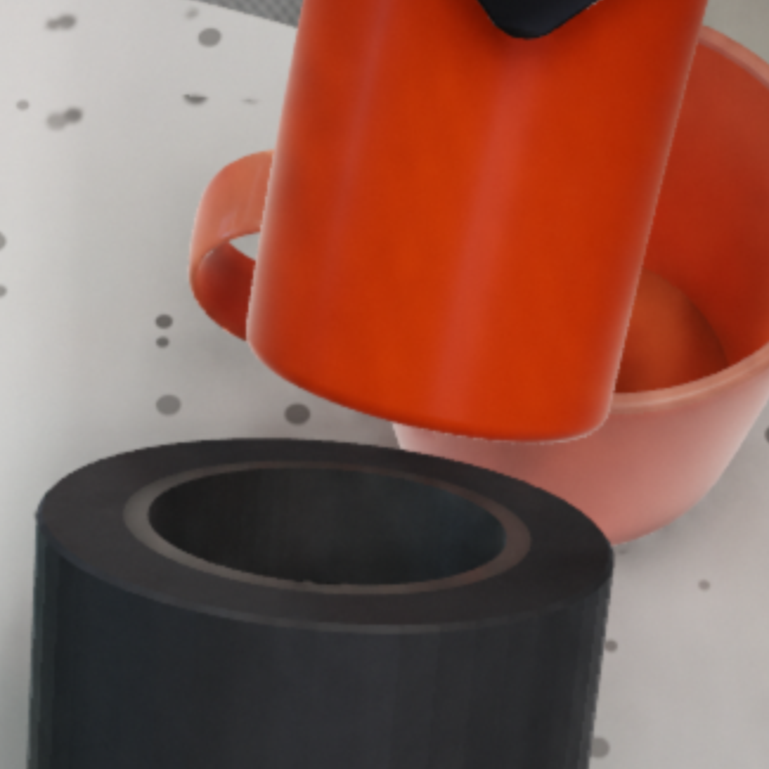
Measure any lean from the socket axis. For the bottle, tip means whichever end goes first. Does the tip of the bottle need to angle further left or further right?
Further right
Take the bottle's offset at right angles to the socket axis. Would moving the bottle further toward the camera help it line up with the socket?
No
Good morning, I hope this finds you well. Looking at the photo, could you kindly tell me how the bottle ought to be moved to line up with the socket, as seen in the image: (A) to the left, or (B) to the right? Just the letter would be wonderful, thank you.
A
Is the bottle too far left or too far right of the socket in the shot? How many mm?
Right, 7.9 mm
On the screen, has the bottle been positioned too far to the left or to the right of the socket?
It has been positioned too far to the right.
